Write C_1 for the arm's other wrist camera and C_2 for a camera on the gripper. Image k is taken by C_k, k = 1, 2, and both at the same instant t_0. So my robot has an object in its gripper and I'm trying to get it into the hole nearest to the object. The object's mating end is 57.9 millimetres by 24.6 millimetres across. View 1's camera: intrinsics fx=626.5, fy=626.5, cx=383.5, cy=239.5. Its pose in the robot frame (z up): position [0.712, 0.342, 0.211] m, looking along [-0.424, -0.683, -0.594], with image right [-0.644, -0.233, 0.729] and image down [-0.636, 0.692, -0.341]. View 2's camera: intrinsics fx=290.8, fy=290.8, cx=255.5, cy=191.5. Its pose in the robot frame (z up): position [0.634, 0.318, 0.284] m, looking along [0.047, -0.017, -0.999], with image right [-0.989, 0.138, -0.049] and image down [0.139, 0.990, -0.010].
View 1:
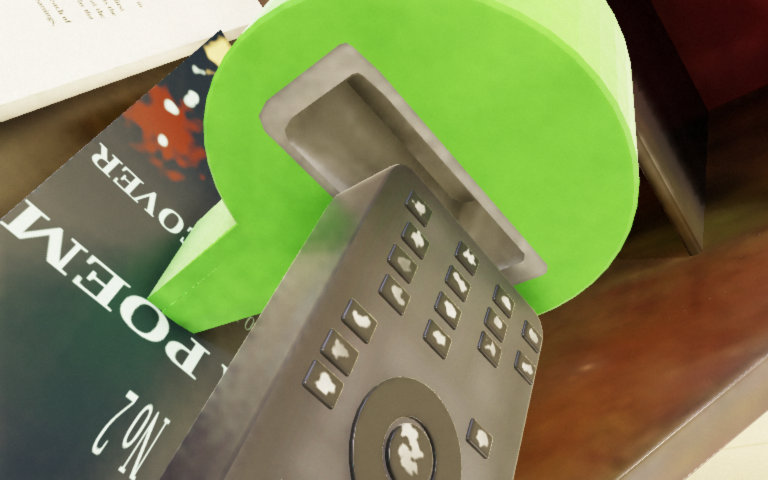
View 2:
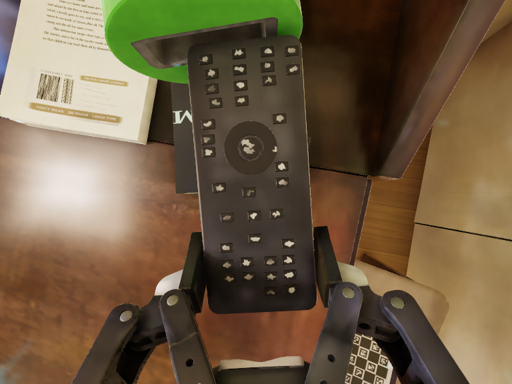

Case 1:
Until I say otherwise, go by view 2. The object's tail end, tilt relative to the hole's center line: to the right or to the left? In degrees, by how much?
3.5° left

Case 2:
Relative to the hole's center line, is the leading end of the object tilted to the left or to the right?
Right

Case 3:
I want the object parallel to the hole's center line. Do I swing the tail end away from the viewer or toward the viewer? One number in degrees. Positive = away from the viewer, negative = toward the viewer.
-4.7

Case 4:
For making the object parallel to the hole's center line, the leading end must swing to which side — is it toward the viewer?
No

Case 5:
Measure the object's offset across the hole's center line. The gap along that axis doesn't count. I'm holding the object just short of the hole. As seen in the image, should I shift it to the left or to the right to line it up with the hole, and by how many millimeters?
To the left, 18.1 mm

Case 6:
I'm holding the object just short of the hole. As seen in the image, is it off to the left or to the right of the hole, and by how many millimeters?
To the right, 18.1 mm

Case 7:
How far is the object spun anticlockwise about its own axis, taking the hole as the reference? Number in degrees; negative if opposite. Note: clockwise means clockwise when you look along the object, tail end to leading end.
0.6

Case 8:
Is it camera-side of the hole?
No.

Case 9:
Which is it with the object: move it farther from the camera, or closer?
Move it closer to the camera, 1.5 mm.

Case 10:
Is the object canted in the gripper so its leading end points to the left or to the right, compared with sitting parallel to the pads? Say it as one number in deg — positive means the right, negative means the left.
-0.6
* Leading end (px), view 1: (442, 257)
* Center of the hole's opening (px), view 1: (406, 196)
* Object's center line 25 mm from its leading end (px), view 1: (411, 338)
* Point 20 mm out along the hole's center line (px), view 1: (386, 259)
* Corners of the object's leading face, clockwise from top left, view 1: (338, 194), (407, 158), (543, 317), (470, 336)
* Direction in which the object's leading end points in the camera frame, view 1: [0.33, -0.67, 0.66]
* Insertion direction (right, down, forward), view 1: [0.23, -0.69, 0.68]
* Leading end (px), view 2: (244, 48)
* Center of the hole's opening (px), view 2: (209, 46)
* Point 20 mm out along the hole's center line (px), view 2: (214, 83)
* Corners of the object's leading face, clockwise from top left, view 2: (188, 43), (296, 32), (293, 51), (199, 61)
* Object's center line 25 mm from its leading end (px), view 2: (247, 95)
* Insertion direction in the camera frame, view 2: [-0.14, -0.99, 0.02]
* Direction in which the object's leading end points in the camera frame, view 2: [-0.07, -1.00, -0.06]
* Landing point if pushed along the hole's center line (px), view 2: (243, 43)
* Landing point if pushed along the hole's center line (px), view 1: (444, 250)

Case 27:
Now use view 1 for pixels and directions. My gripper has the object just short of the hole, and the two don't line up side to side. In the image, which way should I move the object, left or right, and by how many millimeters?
Left, 11.9 mm
